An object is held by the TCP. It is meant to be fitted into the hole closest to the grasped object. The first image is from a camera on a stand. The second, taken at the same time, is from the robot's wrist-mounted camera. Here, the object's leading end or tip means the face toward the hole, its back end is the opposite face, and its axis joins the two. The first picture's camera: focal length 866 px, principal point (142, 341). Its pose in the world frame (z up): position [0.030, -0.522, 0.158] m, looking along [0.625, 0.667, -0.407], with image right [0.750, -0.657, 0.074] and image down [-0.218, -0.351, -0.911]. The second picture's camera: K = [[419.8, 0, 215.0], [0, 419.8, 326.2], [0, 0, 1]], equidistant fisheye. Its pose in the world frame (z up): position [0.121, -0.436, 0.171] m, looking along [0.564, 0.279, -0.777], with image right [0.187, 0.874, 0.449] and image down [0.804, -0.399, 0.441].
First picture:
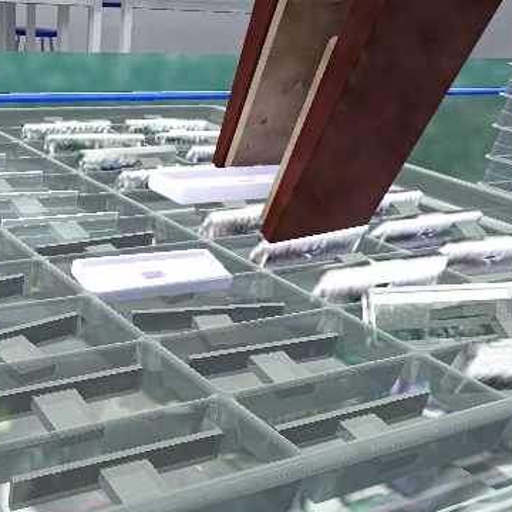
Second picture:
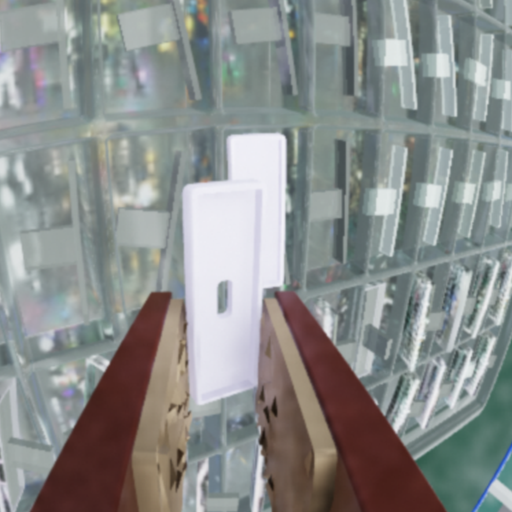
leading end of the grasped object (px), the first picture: (243, 191)
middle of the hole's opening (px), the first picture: (212, 300)
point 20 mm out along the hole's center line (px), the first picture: (224, 202)
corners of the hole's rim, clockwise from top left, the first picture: (96, 295), (262, 272), (326, 306), (151, 336)
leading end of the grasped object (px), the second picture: (220, 295)
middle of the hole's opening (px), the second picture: (169, 234)
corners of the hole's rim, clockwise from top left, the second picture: (106, 134), (215, 126), (219, 314), (129, 337)
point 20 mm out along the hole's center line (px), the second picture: (215, 267)
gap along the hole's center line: 22.1 mm
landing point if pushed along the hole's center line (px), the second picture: (169, 253)
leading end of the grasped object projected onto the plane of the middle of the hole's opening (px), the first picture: (230, 298)
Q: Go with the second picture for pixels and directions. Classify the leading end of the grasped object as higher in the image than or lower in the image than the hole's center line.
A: lower
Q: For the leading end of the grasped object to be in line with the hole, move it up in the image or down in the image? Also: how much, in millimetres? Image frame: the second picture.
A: up, 4.1 mm
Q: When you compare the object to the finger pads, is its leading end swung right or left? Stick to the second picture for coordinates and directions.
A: left
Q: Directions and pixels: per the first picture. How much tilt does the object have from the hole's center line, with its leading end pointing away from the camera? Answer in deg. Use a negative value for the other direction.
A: 0
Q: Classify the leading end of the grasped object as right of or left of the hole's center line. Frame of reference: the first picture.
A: right
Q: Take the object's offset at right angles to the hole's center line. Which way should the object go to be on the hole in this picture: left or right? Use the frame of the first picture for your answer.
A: left
